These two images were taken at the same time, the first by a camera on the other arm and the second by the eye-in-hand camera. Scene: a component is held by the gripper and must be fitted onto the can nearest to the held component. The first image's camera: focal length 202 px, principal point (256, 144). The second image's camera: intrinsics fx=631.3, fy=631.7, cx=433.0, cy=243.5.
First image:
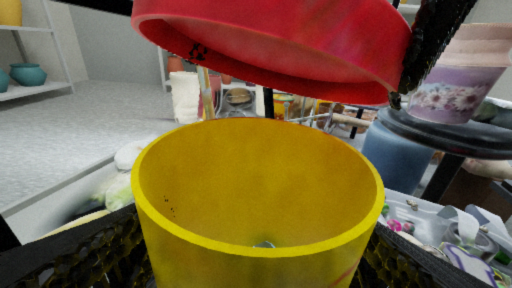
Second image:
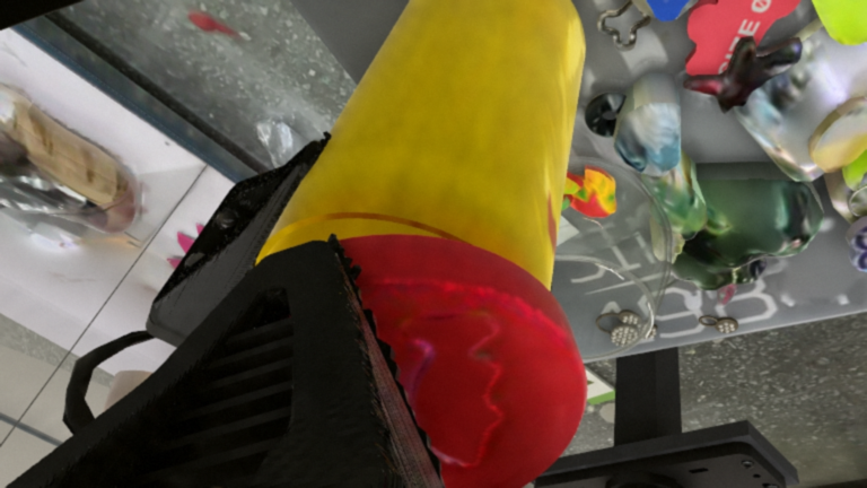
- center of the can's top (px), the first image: (259, 152)
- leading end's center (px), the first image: (265, 75)
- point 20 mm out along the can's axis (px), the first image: (263, 99)
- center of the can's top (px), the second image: (394, 321)
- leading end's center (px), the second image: (391, 380)
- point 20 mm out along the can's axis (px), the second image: (374, 382)
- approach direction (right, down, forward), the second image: [0.22, -0.71, 0.67]
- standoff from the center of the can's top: 0.026 m
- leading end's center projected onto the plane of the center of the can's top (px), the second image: (417, 297)
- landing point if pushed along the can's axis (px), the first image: (259, 137)
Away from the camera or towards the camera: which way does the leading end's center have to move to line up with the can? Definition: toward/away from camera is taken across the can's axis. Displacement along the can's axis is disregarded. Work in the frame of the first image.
towards
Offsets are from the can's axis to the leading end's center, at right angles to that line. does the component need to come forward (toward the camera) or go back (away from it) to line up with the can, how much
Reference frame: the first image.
forward, 14 mm
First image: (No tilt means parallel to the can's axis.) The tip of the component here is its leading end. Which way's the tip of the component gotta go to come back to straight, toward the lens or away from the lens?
Away
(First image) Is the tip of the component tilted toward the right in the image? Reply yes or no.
no
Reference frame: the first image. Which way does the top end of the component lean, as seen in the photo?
Right
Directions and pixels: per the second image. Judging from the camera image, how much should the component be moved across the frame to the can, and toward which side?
4 mm toward the left
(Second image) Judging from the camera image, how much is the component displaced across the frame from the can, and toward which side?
4 mm toward the right
